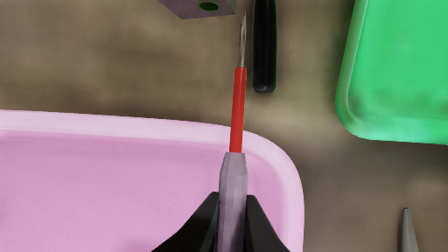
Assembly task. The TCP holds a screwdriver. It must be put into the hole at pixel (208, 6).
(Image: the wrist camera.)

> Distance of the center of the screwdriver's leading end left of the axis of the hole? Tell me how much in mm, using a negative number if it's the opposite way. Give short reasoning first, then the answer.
Leading end at x=244, y=12, hole at x=208, y=6
Gap along the axis ≈ 0.0 mm
Pushed straight in, it lands at x=244, y=12
Its miss has a component of 35.7 px right
Scale that way ≈ 2.62 px/mm
Offset = 35.7 / 2.62 = 13.6 mm
Final answer: -13.6
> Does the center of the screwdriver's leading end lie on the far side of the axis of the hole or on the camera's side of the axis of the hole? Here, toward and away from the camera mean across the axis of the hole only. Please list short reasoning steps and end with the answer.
Leading end at x=244, y=12, hole at x=208, y=6
Gap along the axis ≈ 0.0 mm
Pushed straight in, it lands at x=244, y=12
Its miss has a component of 3.3 px away from the camera
Scale that way ≈ 1.13 px/mm
Offset = 3.3 / 1.13 = 2.9 mm
Final answer: Far side
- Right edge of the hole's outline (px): x=218, y=7
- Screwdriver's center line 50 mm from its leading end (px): x=236, y=141
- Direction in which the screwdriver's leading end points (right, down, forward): [0.07, -1.00, 0.05]
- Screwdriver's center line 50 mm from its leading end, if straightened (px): x=237, y=141
